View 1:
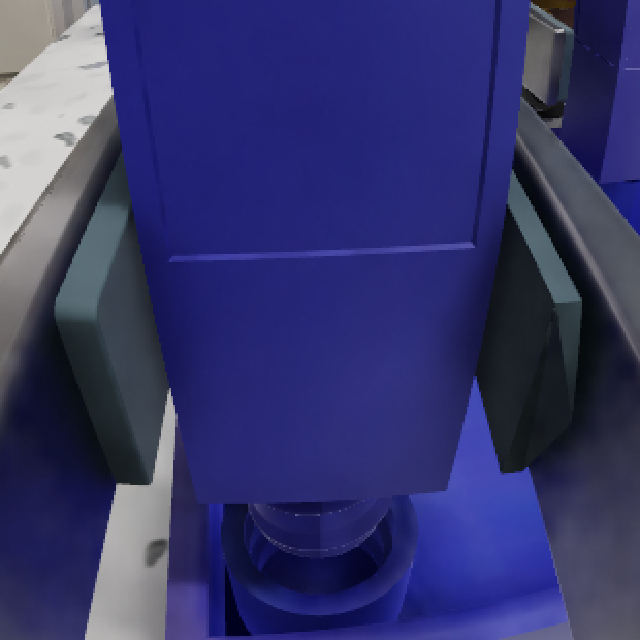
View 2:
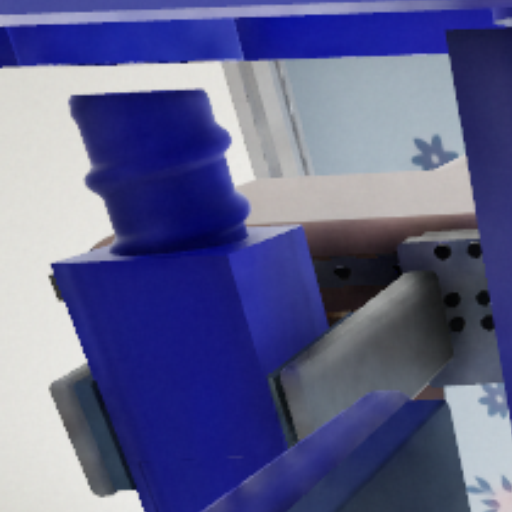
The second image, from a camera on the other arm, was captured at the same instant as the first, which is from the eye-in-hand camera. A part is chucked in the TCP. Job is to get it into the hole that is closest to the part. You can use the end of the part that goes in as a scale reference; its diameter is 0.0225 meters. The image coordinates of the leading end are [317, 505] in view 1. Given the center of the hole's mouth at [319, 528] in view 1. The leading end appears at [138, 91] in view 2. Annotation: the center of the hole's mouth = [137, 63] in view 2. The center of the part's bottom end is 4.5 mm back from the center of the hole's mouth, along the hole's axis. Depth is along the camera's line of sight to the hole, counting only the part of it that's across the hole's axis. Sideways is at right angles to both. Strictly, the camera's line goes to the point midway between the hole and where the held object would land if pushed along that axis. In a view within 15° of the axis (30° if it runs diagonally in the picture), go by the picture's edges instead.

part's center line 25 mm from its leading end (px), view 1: [317, 410]
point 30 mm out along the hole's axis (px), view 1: [317, 417]
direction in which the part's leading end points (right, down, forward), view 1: [0.05, 0.88, 0.48]
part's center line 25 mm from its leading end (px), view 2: [184, 239]
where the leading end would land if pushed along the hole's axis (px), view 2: [129, 63]
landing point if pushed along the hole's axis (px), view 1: [317, 519]
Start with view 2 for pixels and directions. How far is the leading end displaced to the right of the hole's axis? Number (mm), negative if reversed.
-1.1
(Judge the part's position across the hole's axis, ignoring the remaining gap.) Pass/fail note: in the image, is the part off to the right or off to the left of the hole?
Off to the left
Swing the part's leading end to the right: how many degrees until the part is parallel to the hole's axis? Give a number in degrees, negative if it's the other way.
1
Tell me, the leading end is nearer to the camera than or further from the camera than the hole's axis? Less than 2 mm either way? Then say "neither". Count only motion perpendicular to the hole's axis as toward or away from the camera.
neither
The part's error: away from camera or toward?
Toward the camera.
